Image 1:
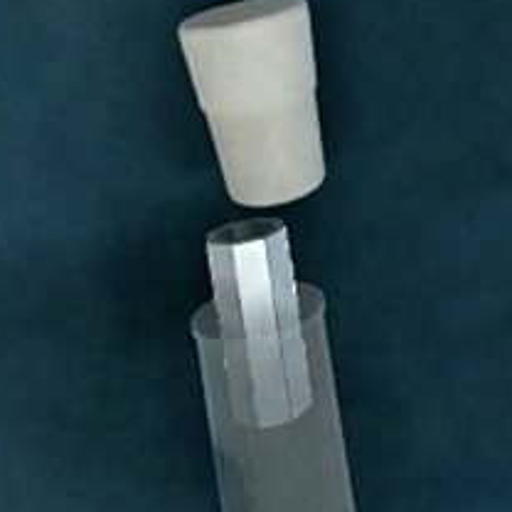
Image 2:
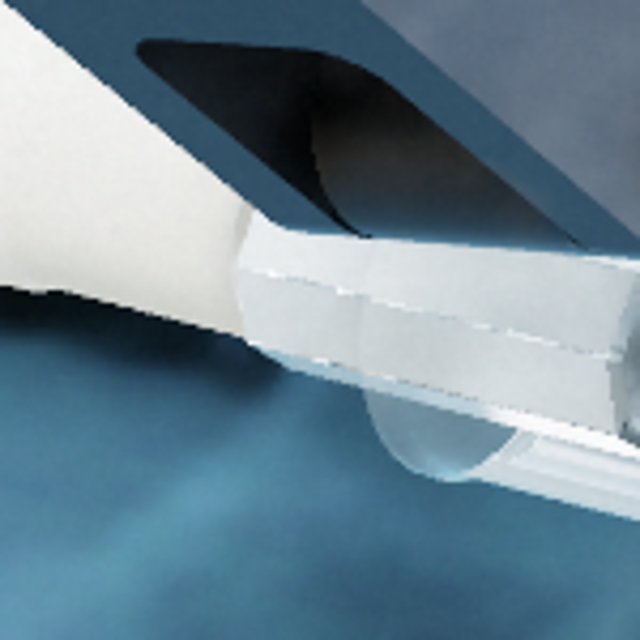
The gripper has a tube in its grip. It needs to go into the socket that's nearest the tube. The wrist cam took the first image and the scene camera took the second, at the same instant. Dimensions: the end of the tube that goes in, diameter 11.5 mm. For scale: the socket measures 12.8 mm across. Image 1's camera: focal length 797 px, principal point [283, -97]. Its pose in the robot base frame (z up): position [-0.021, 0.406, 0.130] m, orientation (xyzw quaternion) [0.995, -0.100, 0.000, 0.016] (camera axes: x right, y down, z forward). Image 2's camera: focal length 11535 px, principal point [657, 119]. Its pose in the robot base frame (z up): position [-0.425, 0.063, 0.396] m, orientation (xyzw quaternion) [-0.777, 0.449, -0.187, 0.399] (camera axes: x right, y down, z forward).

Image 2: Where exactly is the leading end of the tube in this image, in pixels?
[305, 256]

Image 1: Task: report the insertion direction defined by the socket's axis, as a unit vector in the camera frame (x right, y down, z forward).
[-0.20, -0.98, -0.04]

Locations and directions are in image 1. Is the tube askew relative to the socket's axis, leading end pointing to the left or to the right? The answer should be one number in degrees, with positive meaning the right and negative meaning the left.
+3

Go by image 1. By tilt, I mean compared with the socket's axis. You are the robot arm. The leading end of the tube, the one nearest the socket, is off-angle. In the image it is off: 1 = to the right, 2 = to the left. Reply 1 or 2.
1

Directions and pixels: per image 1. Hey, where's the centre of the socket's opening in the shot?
[277, 185]

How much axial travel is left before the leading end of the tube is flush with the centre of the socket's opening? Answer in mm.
4.6 mm

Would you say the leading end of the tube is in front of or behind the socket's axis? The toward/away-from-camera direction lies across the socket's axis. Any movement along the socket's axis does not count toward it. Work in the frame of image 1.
in front

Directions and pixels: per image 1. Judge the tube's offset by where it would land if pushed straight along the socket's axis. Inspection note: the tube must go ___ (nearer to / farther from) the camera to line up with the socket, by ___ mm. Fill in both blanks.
Farther from, 2.2 mm

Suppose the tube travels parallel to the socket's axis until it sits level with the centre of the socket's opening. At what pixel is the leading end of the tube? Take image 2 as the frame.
[233, 231]

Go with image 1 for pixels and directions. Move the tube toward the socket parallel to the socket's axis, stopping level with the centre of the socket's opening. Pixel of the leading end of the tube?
[239, 200]

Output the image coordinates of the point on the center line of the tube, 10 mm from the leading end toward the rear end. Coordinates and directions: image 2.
[454, 293]

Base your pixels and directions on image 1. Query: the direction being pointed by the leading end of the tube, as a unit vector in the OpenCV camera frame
[-0.16, -0.98, 0.10]

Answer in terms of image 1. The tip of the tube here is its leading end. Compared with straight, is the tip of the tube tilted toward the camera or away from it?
The tip is tilted 8° away from the camera.

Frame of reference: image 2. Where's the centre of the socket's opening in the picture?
[296, 212]

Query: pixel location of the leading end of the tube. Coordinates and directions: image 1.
[245, 231]

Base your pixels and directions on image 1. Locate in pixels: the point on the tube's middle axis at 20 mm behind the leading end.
[267, 372]
